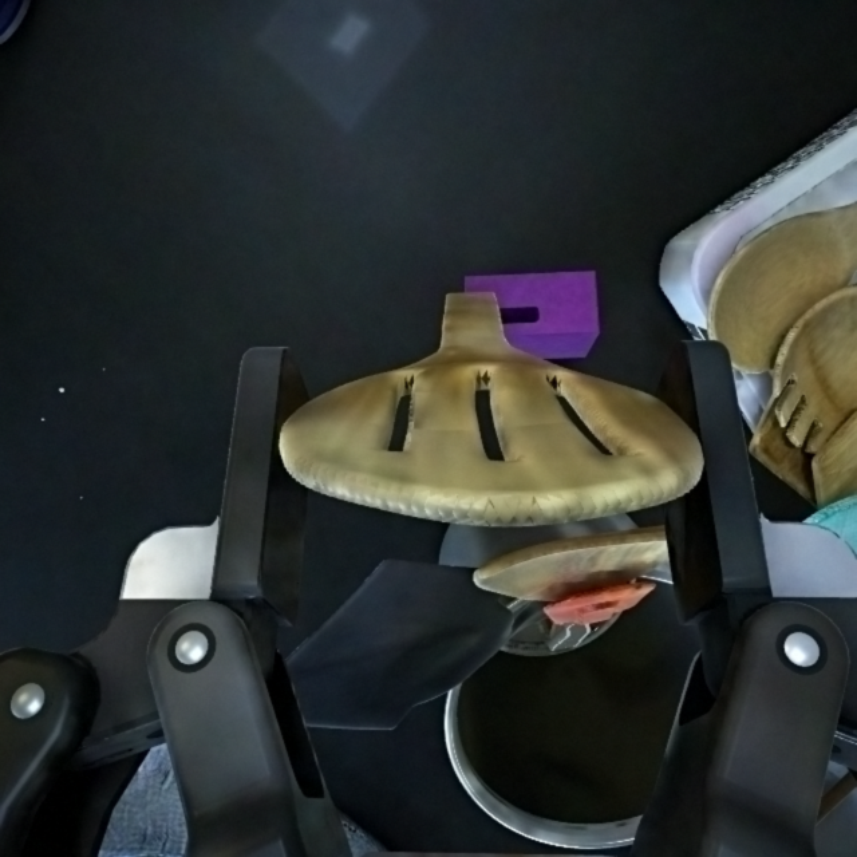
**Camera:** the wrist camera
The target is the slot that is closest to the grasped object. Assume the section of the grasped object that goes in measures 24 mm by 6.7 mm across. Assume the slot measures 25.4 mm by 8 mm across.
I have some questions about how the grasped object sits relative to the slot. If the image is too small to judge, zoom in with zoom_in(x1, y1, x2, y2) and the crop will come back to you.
zoom_in(370, 130, 600, 360)
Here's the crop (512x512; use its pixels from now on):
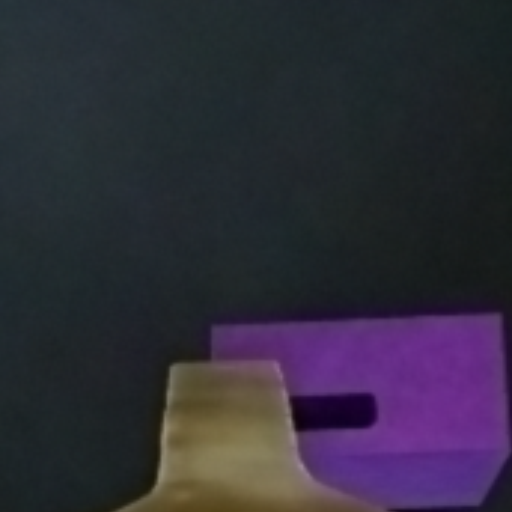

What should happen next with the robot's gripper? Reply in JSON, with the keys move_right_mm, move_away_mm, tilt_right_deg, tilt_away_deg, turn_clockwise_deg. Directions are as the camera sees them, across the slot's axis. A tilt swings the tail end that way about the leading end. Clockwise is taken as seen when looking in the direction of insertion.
{"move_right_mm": 21.9, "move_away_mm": -5.4, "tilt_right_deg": -3, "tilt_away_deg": 24, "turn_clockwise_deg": -1}

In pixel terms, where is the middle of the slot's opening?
(319, 412)

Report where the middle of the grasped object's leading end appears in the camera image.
(223, 374)

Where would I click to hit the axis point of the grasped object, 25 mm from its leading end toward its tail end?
(226, 383)

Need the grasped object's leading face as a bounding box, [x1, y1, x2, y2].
[171, 359, 276, 390]

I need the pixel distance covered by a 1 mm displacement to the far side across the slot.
4.3

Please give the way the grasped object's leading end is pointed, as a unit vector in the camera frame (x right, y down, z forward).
[0.03, -0.23, 0.97]

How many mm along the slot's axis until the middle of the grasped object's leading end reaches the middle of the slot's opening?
3 mm

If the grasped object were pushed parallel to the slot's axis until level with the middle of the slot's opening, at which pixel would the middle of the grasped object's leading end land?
(223, 380)

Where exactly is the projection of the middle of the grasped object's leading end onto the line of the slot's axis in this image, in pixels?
(320, 407)
